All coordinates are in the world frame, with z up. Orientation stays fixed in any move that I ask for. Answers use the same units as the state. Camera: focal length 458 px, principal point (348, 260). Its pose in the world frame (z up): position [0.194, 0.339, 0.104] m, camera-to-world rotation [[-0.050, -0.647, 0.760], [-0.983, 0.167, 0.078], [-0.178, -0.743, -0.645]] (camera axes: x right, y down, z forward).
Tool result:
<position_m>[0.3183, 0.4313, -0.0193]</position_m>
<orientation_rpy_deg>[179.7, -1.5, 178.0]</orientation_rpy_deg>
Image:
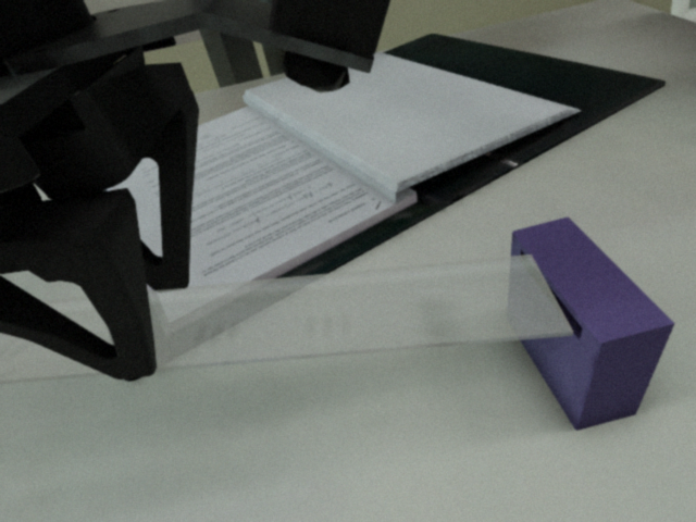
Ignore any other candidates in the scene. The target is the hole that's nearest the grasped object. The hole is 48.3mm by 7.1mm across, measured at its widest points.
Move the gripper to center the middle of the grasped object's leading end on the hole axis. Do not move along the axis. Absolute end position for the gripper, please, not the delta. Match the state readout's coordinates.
[0.3288, 0.4327, -0.0318]
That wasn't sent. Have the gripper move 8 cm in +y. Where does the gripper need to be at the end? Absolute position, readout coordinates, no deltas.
[0.3183, 0.5113, -0.0193]
